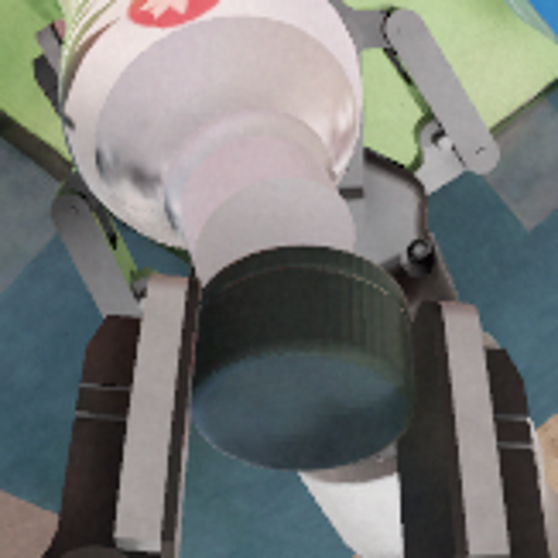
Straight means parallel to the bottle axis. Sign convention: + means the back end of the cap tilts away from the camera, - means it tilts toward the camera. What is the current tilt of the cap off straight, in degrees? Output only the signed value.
+3.4

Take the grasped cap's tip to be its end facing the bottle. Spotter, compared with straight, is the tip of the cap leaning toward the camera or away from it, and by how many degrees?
Toward the camera, 3.4°

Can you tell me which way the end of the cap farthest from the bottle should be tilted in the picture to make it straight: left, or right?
Right
